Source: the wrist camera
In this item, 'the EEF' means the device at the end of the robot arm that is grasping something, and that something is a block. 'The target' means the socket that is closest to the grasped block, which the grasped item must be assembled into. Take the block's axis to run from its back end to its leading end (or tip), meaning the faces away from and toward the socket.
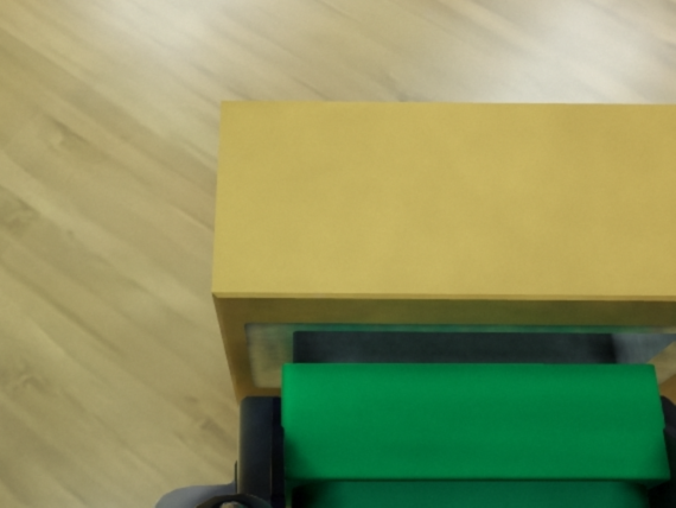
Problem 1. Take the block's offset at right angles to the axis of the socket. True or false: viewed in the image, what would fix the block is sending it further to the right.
True

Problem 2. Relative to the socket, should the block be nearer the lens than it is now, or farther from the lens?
Nearer
